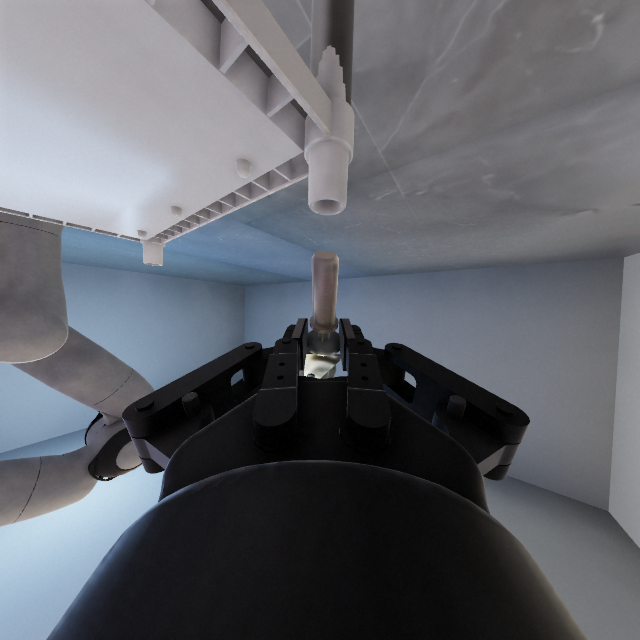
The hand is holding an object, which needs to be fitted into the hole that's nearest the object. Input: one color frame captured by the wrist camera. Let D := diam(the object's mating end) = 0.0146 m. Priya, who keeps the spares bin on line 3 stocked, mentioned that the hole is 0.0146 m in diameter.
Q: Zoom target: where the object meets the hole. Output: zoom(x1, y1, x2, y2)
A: zoom(230, 150, 420, 340)
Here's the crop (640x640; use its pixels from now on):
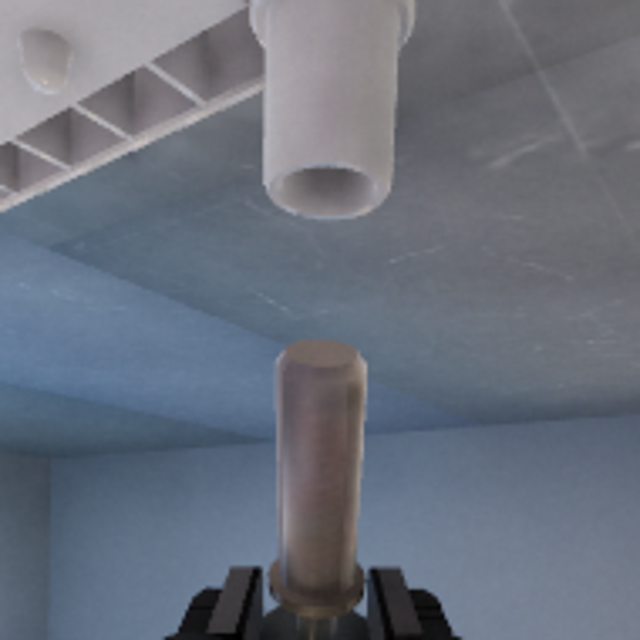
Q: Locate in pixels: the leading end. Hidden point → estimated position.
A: [321, 352]
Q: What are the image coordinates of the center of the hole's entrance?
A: [327, 192]
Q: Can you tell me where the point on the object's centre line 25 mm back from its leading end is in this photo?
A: [316, 488]
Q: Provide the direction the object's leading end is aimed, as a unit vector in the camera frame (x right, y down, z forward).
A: [0.02, -0.78, -0.63]
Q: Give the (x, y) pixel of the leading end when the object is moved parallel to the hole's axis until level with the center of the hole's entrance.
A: [326, 183]
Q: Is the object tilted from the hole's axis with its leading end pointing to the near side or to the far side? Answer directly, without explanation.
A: Near side
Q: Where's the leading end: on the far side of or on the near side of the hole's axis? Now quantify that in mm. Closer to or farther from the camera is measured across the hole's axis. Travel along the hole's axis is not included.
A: Near side, 2.9 mm
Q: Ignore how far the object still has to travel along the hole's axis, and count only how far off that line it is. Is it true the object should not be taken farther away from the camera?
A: No
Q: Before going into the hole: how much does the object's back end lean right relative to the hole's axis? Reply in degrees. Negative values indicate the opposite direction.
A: -0.5
